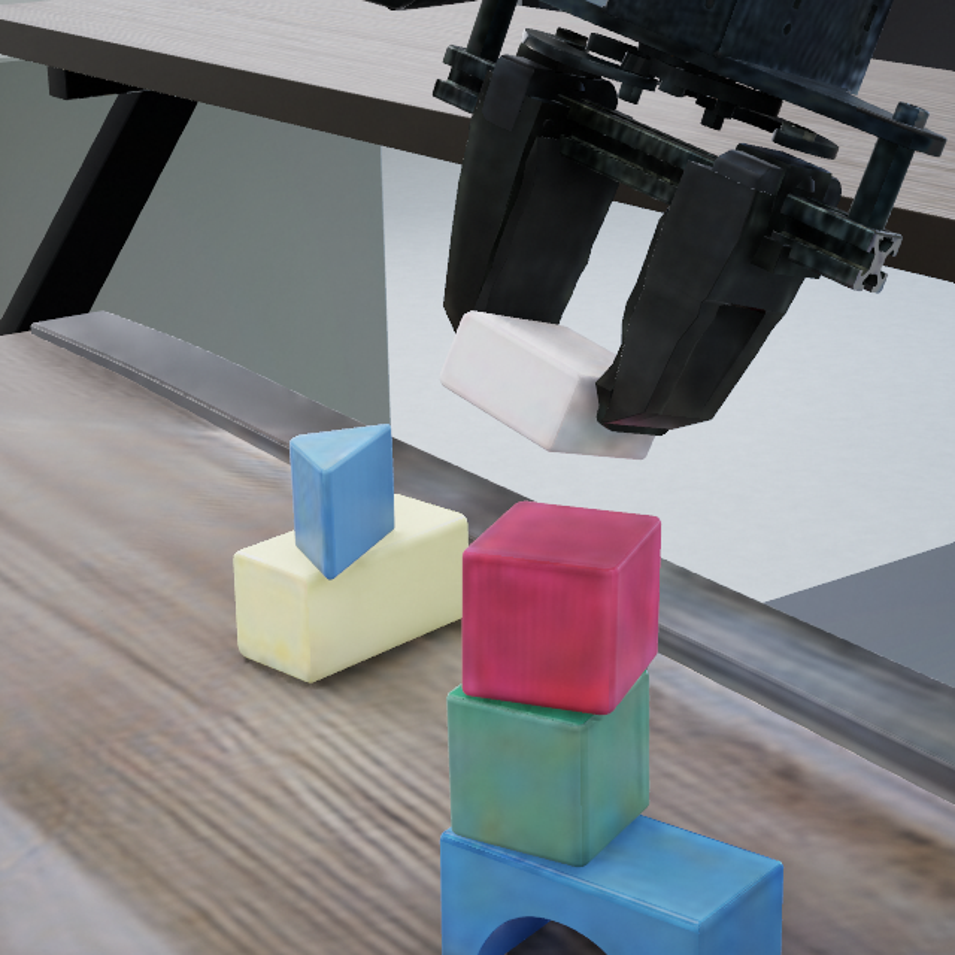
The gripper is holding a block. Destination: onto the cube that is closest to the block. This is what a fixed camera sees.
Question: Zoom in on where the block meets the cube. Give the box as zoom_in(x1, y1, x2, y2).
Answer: zoom_in(370, 200, 790, 620)
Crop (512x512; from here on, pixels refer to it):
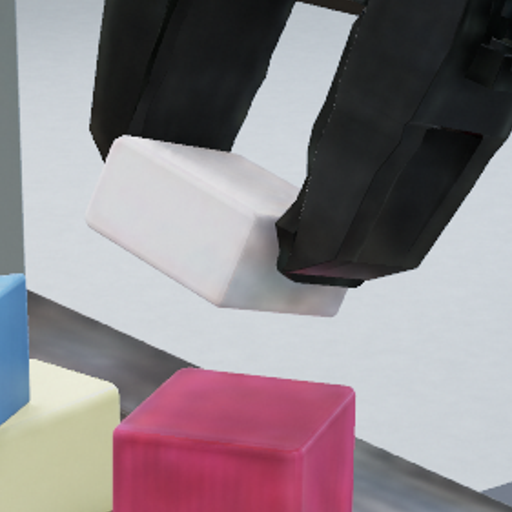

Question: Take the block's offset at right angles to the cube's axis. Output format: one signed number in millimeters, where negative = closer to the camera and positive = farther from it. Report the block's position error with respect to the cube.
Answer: 3

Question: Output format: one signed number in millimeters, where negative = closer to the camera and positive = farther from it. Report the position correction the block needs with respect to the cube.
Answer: -3

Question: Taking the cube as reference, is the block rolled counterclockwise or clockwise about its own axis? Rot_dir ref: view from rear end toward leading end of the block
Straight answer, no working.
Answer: Clockwise

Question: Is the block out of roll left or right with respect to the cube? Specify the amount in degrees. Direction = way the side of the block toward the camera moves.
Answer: 23° left

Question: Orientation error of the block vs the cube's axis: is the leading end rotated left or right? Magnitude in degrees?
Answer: 22° left

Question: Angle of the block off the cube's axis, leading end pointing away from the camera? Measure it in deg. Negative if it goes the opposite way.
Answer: -4

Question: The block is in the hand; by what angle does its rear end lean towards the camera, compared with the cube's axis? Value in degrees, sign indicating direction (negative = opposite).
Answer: -4

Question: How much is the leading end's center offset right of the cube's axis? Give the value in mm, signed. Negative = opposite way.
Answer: -4

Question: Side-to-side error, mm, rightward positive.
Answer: -4 mm
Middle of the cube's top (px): (235, 405)
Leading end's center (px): (208, 272)
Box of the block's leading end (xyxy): [78, 222, 337, 321]
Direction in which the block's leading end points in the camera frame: [-0.36, 0.90, 0.25]
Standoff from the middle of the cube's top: 20 mm
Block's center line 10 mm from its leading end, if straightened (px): (207, 208)
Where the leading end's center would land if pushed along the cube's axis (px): (209, 398)
